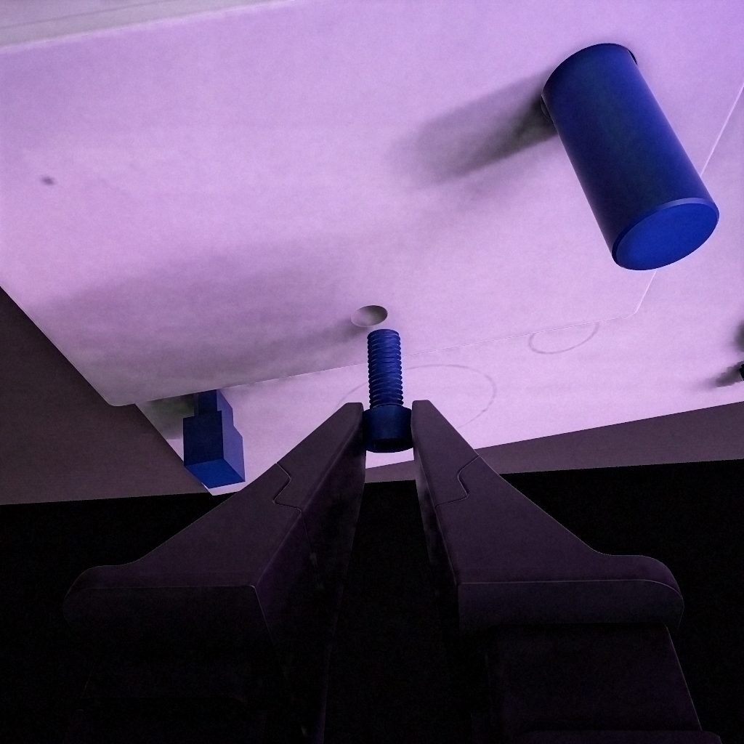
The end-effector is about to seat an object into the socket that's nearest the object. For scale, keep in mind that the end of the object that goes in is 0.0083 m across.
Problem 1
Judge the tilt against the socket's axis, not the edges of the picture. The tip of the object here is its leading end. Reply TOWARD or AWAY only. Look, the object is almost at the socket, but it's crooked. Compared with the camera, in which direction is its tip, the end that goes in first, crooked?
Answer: TOWARD

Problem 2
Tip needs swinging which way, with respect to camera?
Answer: Away from the camera.

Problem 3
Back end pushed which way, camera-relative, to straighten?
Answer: Toward the camera.

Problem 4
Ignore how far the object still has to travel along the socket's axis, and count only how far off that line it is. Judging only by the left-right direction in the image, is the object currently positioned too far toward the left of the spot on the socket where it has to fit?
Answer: No

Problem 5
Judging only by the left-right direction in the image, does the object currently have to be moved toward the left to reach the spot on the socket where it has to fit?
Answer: Yes

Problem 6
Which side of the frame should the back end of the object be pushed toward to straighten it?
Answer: Right

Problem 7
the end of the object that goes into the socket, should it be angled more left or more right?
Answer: left

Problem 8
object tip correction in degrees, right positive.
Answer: -7
